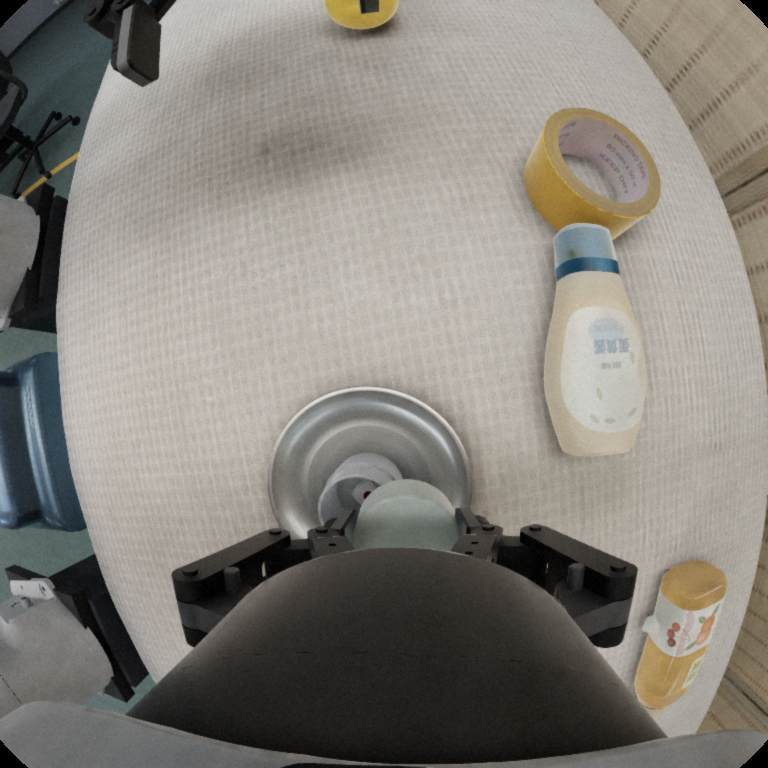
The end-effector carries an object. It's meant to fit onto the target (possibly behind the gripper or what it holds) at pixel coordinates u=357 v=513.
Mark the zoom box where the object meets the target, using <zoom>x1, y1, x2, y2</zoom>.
<zoom>240, 350, 560, 670</zoom>
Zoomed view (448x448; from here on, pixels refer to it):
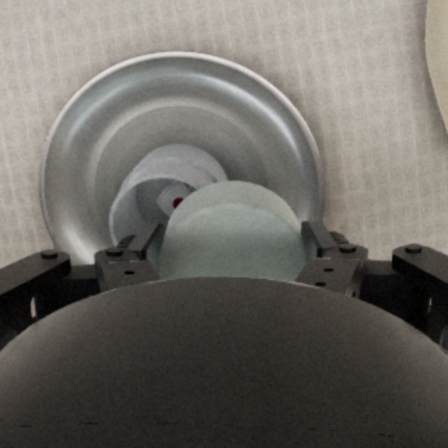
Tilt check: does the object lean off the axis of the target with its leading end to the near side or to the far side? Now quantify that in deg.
6 degrees to the near side
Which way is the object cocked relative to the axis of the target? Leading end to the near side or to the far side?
Near side
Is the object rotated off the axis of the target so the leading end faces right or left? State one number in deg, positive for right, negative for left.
-2
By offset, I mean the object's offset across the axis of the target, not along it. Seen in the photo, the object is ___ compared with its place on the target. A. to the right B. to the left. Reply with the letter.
A
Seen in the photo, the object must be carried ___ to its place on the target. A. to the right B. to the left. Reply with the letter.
B
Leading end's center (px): (233, 242)
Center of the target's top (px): (164, 228)
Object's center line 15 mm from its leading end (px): (232, 261)
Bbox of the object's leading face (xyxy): [165, 181, 300, 296]
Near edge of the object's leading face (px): (248, 181)
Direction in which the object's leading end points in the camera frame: [0.06, -0.10, 0.99]
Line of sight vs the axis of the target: 22 degrees
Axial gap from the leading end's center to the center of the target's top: 4.0 mm
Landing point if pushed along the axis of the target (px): (233, 238)
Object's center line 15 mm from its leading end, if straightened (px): (232, 257)
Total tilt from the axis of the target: 6 degrees
